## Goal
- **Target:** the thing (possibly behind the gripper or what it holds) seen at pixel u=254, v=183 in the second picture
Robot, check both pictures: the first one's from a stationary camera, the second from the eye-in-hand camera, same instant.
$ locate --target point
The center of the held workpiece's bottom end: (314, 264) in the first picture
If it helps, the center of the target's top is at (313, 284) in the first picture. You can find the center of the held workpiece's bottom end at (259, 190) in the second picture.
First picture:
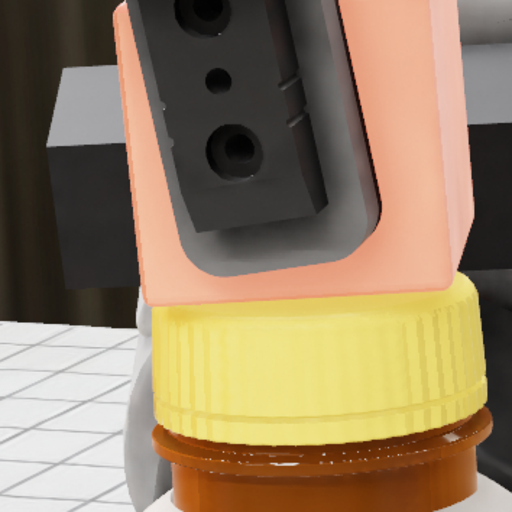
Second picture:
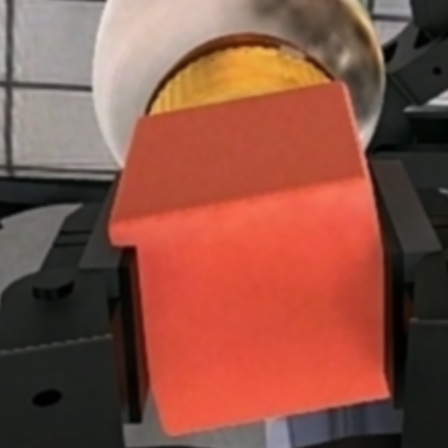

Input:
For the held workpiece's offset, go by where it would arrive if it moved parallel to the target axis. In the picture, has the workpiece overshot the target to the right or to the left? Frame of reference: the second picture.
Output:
It has overshot to the right.
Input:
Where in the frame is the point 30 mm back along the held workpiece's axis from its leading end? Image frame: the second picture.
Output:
(262, 294)
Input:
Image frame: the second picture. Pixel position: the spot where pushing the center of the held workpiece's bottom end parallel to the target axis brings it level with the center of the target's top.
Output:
(258, 183)
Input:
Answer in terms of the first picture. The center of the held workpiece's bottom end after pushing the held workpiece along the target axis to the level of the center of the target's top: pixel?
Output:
(315, 283)
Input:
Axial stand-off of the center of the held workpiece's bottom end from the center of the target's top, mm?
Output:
2 mm
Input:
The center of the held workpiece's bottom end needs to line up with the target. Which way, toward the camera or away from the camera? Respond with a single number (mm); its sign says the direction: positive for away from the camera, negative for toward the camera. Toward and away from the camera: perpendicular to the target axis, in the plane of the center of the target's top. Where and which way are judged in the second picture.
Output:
0
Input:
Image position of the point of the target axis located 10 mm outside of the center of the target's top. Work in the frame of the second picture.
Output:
(258, 213)
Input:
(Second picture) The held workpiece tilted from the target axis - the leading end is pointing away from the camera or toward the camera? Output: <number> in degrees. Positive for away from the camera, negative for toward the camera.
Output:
+1
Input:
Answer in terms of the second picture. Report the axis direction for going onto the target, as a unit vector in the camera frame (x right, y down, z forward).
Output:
[-0.10, -0.34, 0.93]
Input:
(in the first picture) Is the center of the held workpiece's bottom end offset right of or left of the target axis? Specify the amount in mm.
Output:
0 mm
